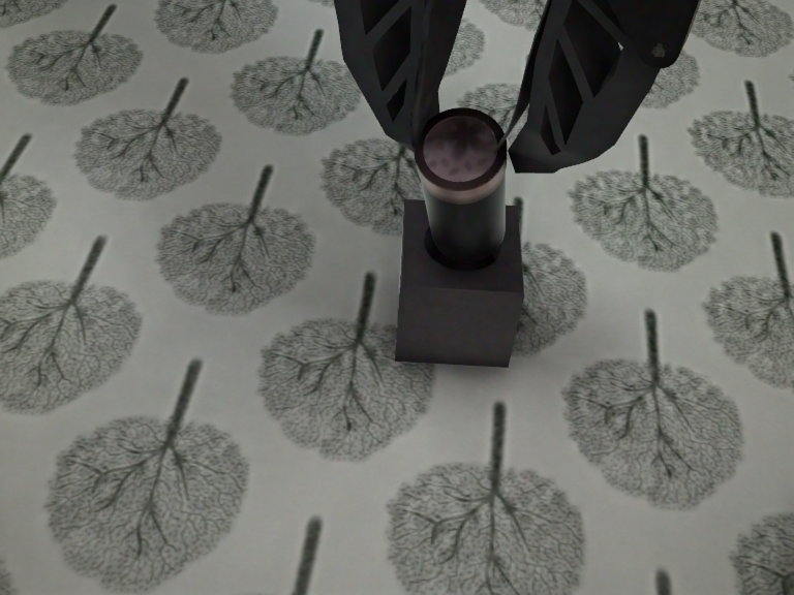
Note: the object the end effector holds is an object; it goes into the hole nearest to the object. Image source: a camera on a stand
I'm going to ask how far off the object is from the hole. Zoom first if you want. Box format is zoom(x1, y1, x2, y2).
zoom(230, 0, 540, 310)
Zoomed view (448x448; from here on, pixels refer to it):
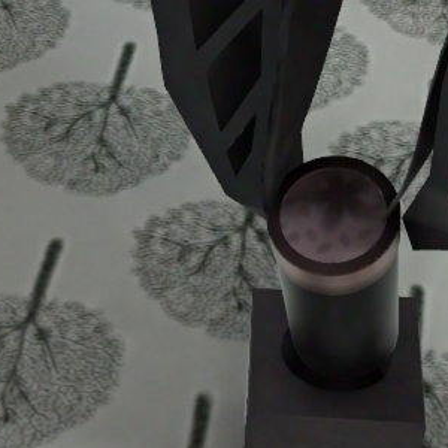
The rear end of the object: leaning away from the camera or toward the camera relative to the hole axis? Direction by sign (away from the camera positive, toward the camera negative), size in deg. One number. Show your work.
If it were straight, the object would be seen about 46° from end-on
It's seen about 23° from end-on
Its rear end leans 46 - 23 = 23° toward the camera, so its leading end points away from the camera
Final answer: -23
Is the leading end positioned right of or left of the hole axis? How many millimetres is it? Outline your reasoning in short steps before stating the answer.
Leading end at [344, 329], hole at [337, 350]
Gap along the axis ≈ 6.0 mm
Pushed straight in, it lands at [341, 351]
Its miss has a component of 4.3 px right
Scale that way ≈ 5.17 px/mm
Offset = 4.3 / 5.17 = 0.8 mm
Final answer: Right, 0.8 mm
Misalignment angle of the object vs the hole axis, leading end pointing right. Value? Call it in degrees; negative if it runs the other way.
5
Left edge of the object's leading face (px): [291, 323]
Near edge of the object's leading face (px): [339, 378]
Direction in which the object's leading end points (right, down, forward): [0.11, 0.32, 0.94]
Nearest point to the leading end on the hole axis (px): [340, 328]
